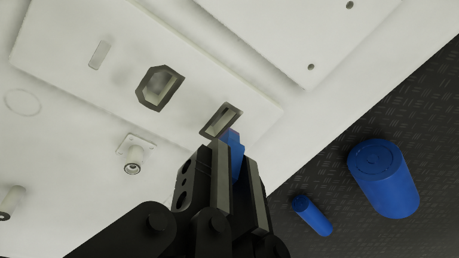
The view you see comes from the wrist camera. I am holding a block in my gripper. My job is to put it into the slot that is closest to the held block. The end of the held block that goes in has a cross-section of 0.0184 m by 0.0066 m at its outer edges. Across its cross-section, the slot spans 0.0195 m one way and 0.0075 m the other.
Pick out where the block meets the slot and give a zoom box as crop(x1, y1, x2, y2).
crop(180, 50, 280, 150)
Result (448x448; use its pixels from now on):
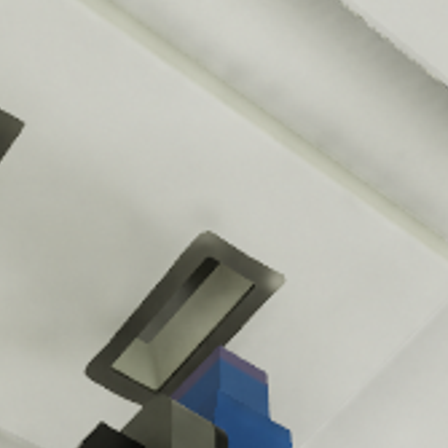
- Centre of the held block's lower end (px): (193, 410)
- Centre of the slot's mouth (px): (181, 327)
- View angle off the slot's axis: 36°
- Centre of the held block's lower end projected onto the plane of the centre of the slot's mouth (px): (178, 341)

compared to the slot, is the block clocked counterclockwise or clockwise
counterclockwise

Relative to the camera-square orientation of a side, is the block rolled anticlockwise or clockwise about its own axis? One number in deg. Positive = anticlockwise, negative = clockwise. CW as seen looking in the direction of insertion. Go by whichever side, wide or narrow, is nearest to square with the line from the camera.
-36

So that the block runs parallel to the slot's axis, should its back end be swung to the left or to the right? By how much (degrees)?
8° right

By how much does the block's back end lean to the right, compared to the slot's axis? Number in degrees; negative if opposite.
-8

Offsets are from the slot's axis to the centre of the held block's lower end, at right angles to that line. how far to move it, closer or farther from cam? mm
closer, 1.9 mm

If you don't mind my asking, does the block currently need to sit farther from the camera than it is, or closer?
closer

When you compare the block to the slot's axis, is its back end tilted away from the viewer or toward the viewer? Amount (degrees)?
1° away
